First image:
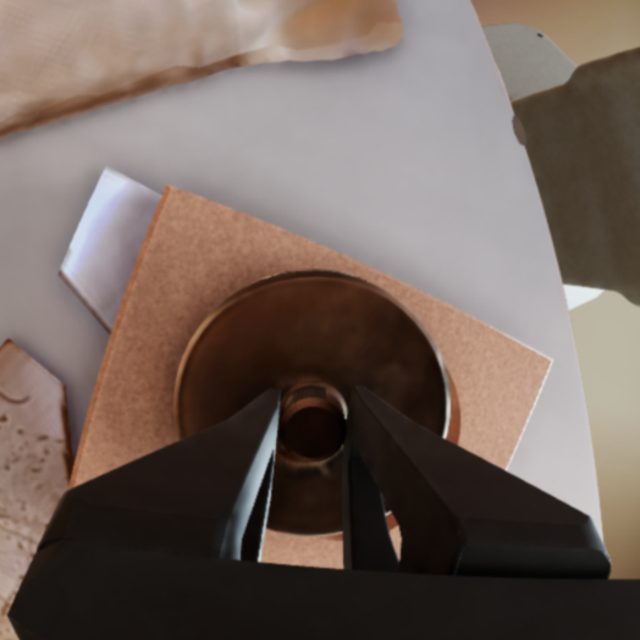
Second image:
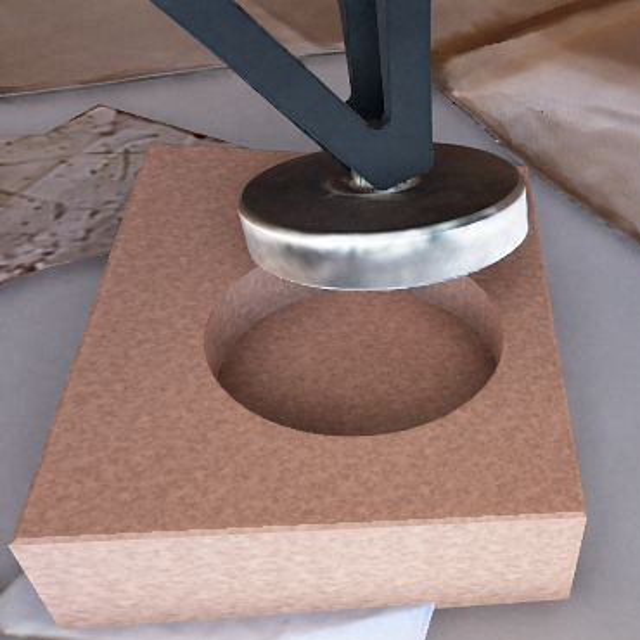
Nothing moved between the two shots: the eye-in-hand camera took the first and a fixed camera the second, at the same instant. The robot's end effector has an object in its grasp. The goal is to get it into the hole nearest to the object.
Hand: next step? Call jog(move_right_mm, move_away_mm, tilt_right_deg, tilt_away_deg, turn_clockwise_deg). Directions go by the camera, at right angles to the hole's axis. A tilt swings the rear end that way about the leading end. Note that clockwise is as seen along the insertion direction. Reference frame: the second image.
jog(-9.3, -23.7, 6, -15, 0)
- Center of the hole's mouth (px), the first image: (362, 438)
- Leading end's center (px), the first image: (312, 399)
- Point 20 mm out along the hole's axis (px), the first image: (389, 460)
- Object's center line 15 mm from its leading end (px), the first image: (312, 415)
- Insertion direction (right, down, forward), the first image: [-0.32, -0.32, 0.89]
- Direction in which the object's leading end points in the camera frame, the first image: [-0.05, -0.35, 0.93]
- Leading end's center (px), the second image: (394, 234)
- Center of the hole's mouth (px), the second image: (360, 330)
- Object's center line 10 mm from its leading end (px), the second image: (387, 196)
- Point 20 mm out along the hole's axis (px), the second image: (355, 265)
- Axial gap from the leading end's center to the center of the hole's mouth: 11.5 mm
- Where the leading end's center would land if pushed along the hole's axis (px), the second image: (395, 269)
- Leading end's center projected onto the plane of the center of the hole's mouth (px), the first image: (300, 389)
